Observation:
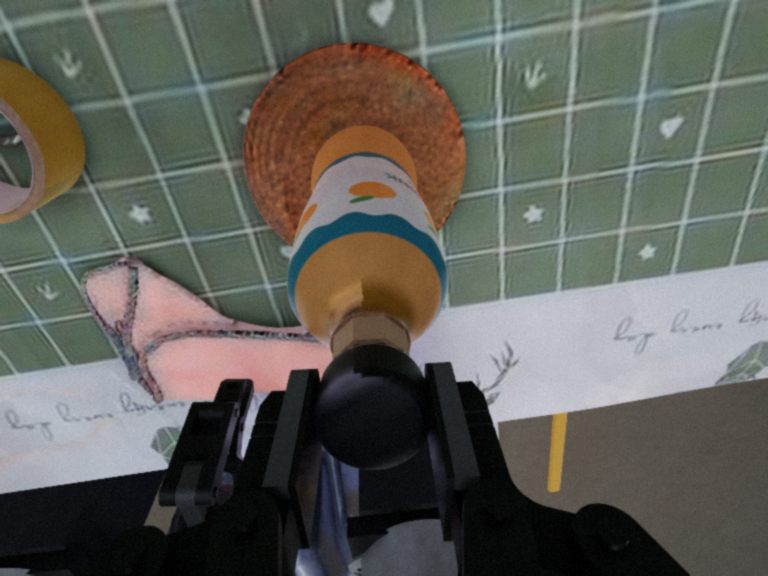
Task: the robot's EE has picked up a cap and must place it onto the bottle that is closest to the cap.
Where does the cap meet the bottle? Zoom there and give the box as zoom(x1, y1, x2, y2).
zoom(280, 290, 460, 470)
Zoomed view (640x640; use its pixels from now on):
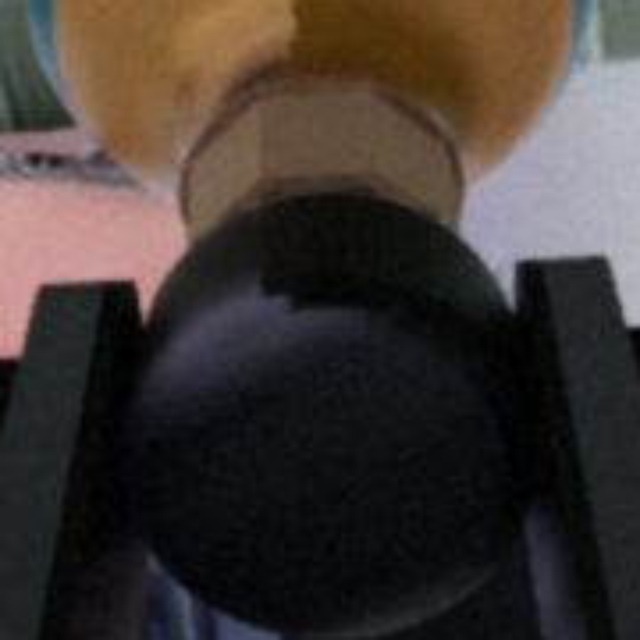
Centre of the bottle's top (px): (324, 284)
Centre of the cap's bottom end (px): (330, 348)
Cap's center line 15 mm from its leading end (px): (330, 459)
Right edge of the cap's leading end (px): (512, 341)
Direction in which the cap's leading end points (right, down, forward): [-0.03, -0.32, 0.95]
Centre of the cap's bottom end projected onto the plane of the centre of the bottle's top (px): (327, 281)
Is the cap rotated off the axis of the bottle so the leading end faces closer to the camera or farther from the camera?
Farther
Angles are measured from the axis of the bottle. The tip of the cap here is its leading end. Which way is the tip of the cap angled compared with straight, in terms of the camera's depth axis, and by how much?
Away from the camera, 13°
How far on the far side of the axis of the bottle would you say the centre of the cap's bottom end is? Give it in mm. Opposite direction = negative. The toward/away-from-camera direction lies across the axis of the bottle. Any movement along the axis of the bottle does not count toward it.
-0.3
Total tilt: 13°
